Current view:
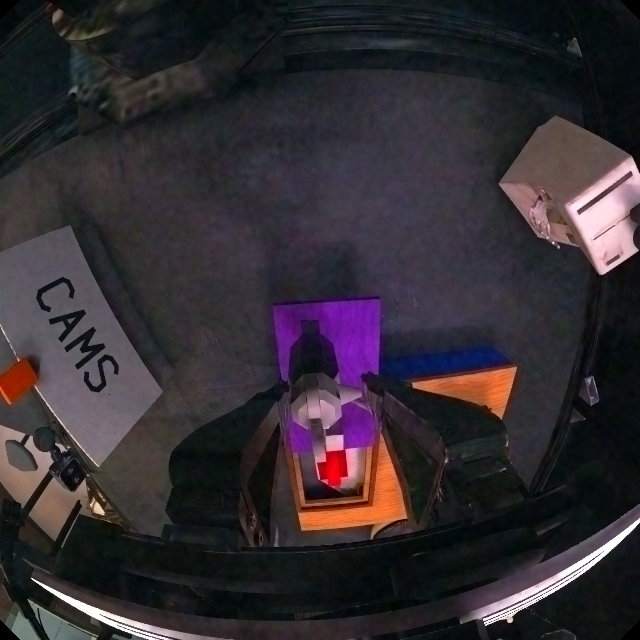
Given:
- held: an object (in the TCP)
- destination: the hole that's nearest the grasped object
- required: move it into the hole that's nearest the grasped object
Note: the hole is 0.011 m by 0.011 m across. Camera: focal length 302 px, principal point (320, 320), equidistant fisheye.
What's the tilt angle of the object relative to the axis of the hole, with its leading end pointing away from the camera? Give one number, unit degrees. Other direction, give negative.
+1
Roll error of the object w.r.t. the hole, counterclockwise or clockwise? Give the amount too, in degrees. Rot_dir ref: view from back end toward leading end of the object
counterclockwise, 2 degrees
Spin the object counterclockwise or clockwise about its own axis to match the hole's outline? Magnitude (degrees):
clockwise, 2 degrees
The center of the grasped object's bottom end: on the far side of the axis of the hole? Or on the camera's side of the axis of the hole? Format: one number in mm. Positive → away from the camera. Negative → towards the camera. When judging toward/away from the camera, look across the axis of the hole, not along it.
+6
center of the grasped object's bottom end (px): (311, 337)
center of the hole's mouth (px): (311, 328)
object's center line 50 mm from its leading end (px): (313, 374)
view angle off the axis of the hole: 22 degrees
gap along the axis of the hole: 2 mm
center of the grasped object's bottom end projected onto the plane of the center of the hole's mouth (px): (311, 336)
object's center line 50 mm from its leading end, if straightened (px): (314, 375)
